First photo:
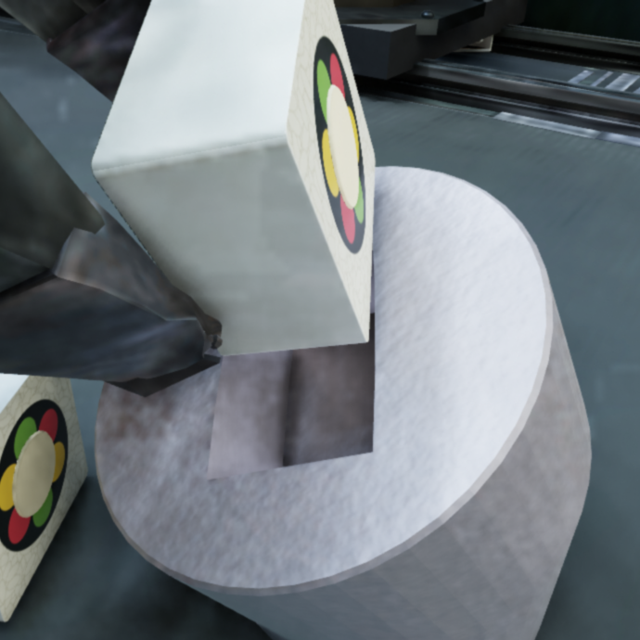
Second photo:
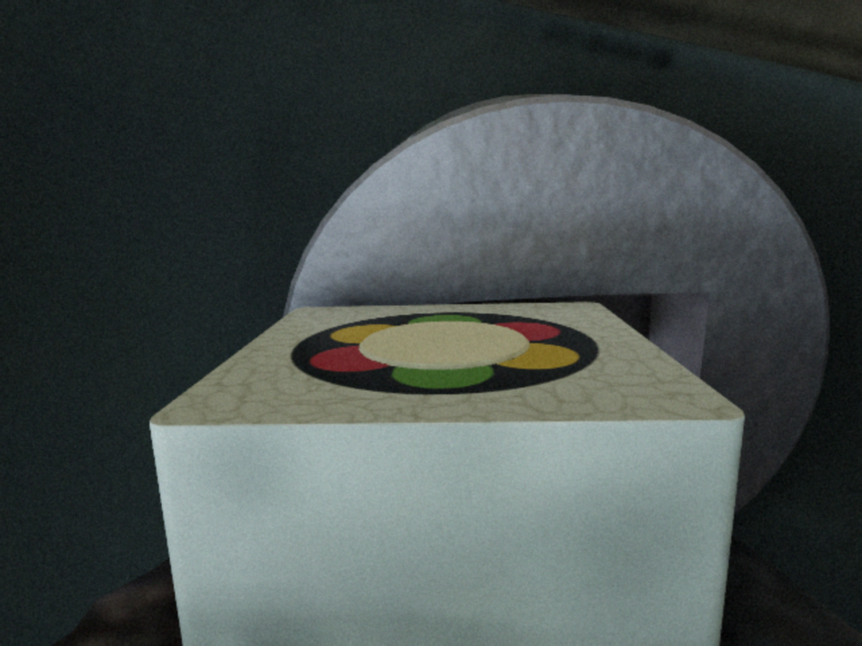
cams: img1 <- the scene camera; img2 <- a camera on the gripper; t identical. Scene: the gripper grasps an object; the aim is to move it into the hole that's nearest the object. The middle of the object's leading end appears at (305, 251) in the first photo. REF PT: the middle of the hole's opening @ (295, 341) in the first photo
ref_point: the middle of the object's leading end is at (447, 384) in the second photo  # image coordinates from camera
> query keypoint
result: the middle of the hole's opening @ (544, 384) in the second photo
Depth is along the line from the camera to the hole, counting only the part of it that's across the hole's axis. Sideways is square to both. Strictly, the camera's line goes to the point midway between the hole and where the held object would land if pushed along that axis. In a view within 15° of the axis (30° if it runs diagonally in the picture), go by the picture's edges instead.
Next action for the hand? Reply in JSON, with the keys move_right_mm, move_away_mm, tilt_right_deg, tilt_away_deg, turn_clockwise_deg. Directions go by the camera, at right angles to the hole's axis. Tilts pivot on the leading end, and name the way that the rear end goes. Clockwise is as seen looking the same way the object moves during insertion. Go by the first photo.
{"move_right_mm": -9.4, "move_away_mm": -9.9, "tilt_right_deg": -7, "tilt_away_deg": 6, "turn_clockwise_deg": -2}
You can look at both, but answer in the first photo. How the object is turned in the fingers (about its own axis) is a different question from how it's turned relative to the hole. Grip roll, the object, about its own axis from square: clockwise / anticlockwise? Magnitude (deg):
clockwise, 1°
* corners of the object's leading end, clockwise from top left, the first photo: (256, 177), (375, 157), (368, 346), (224, 360)
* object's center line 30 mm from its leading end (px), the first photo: (235, 91)
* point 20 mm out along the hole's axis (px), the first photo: (228, 256)
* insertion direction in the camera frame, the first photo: [0.42, 0.56, 0.72]
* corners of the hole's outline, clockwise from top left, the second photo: (386, 305), (710, 289), (690, 457), (404, 464)
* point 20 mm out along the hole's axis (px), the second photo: (568, 474)
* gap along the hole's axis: 4.9 mm
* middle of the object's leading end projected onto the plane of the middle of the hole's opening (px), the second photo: (448, 367)
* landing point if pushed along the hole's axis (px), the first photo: (318, 270)
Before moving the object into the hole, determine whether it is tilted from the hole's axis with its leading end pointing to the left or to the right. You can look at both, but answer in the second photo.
left
